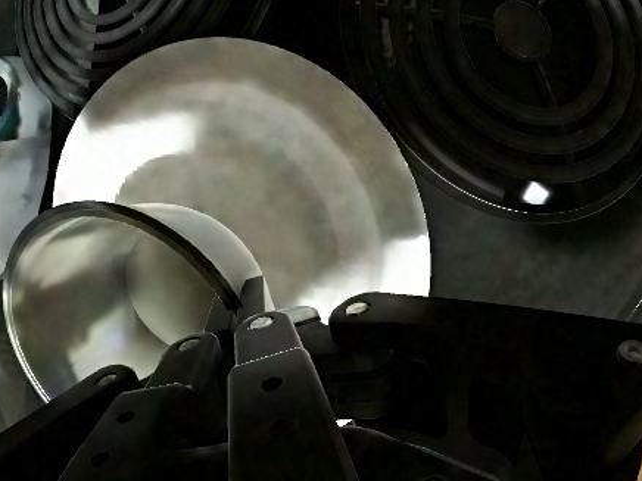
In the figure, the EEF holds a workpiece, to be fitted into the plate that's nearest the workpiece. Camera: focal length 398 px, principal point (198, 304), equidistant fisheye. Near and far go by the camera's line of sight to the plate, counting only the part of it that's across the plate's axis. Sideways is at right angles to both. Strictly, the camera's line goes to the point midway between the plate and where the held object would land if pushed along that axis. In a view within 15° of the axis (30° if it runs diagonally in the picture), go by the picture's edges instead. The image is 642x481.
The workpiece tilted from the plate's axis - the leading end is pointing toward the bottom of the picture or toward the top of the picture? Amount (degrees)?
Up, 6°

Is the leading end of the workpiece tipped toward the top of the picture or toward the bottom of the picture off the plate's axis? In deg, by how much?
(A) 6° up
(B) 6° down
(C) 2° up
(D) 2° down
A

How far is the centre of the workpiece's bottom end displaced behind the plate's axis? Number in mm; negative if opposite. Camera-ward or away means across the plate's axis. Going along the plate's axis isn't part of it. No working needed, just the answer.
-17.4

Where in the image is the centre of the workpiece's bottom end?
(188, 290)

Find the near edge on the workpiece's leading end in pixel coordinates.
(250, 256)

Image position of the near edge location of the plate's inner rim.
(360, 167)

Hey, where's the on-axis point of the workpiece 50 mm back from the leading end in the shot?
(125, 347)

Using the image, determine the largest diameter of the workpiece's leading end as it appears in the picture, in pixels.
154 px

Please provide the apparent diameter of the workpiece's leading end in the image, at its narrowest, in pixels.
126 px

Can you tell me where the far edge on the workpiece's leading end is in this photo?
(137, 319)

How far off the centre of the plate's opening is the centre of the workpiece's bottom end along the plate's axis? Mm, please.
36.0 mm

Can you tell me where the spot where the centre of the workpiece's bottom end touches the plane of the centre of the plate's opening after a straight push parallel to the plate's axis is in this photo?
(225, 267)
